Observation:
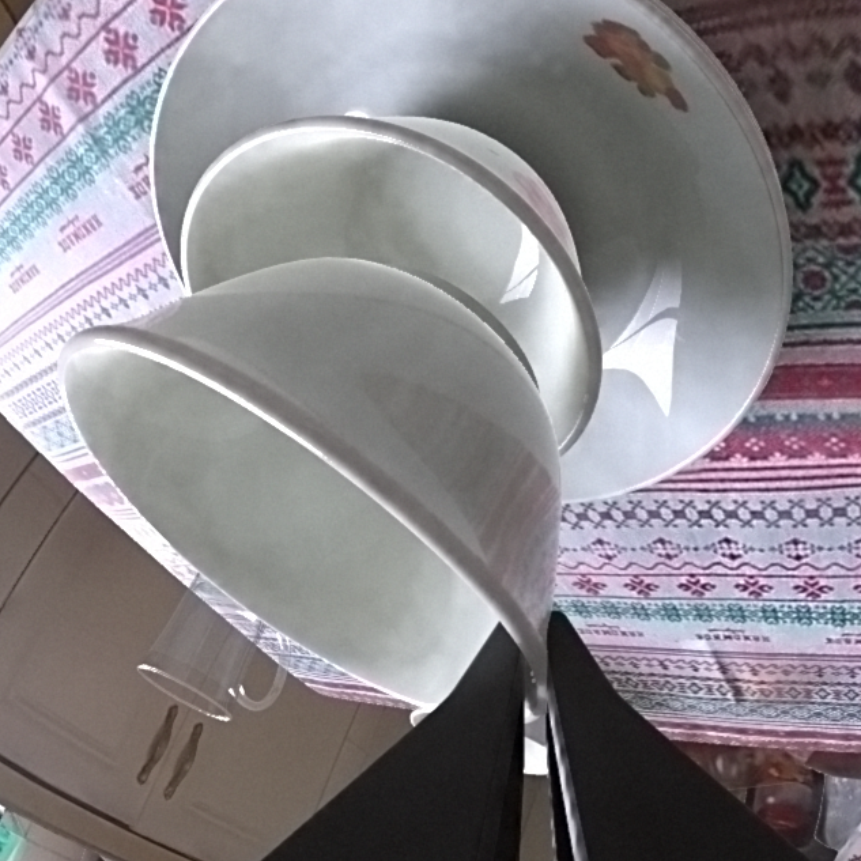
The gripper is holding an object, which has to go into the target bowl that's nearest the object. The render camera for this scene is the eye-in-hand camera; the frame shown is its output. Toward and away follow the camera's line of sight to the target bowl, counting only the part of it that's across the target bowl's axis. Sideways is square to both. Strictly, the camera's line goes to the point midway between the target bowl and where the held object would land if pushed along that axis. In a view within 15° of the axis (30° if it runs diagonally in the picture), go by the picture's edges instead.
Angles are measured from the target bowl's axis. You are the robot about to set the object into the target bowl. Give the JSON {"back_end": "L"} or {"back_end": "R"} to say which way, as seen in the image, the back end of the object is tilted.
{"back_end": "L"}
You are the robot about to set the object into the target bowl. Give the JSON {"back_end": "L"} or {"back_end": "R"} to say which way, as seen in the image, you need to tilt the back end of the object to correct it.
{"back_end": "R"}
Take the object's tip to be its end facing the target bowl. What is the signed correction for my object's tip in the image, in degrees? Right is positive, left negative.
-7°
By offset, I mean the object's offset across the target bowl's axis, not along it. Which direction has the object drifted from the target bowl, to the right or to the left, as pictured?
It has drifted to the right.
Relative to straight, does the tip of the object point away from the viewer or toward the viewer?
toward
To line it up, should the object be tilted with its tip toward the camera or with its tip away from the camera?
Tilt it 7° with its tip away from the camera.
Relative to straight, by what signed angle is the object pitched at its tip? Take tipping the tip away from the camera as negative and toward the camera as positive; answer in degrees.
+7°
